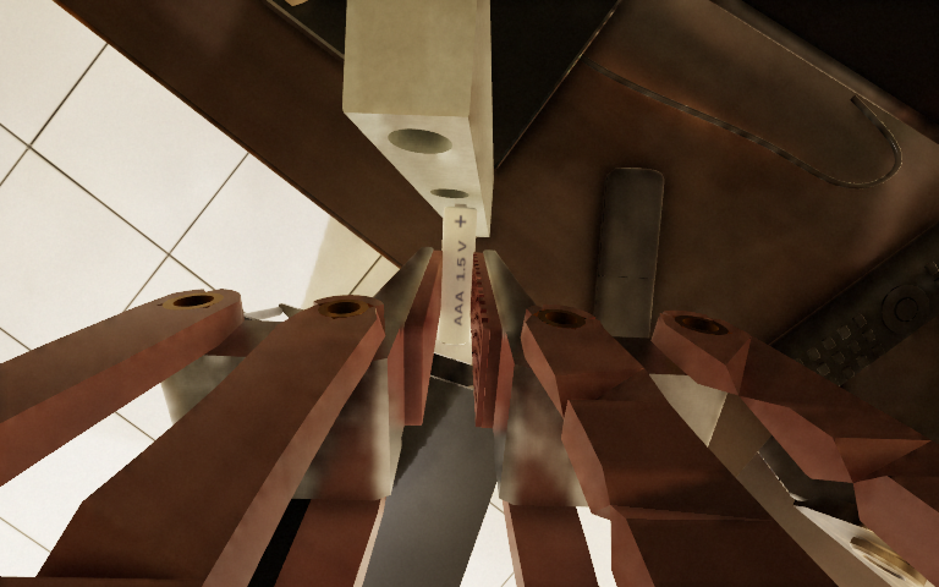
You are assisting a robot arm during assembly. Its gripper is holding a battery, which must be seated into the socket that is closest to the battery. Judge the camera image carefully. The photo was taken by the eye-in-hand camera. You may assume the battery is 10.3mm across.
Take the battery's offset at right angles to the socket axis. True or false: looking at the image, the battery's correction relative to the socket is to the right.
False

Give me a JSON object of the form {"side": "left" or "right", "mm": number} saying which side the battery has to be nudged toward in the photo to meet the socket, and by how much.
{"side": "left", "mm": 3.6}

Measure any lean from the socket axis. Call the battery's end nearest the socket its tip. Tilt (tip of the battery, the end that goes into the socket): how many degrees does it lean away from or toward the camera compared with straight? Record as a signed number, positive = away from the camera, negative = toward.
-8.0°

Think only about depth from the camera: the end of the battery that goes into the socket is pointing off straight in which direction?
Toward the camera
